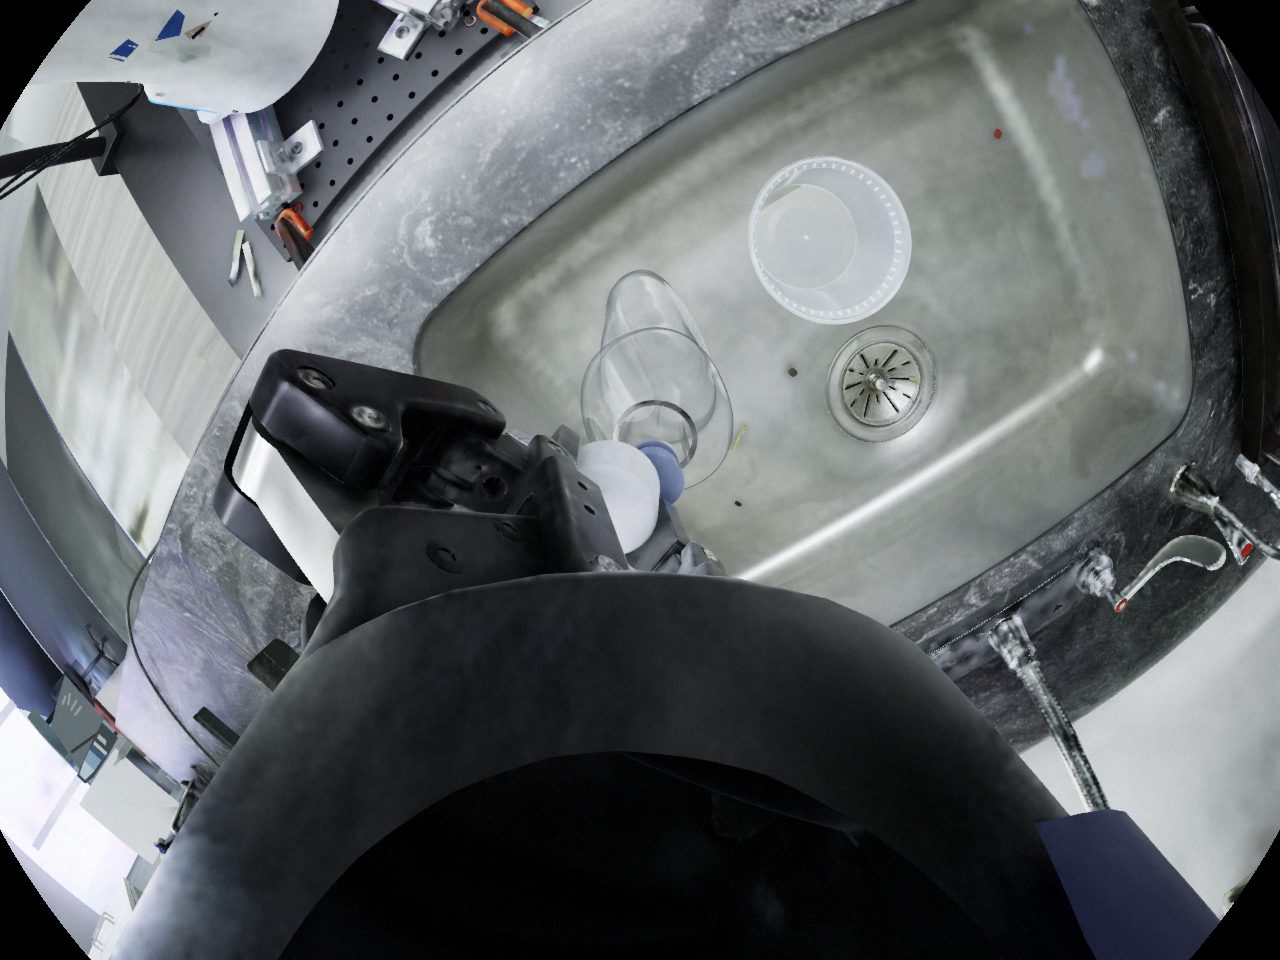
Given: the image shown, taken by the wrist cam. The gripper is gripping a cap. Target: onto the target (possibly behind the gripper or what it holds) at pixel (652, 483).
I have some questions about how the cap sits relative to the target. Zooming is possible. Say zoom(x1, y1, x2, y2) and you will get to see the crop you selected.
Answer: zoom(490, 360, 750, 620)
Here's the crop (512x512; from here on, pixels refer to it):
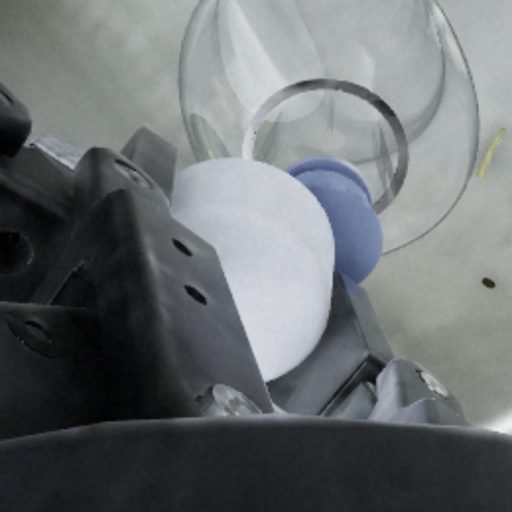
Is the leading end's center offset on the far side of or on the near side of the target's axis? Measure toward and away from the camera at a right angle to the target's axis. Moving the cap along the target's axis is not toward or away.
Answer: Far side
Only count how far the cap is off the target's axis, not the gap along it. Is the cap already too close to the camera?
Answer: No
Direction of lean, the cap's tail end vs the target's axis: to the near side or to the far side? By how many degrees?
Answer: Near side, 1.3 degrees
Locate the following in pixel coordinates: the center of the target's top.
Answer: [319, 242]
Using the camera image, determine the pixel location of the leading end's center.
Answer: [235, 248]
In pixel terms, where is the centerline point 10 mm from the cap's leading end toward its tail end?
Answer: [228, 278]
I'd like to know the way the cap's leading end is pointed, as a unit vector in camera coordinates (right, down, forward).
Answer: [0.06, -0.46, 0.89]
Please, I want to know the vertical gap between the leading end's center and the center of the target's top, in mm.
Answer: 1.0 mm
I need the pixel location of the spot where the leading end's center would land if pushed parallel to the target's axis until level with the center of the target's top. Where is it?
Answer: [236, 245]
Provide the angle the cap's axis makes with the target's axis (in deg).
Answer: 1.3 degrees
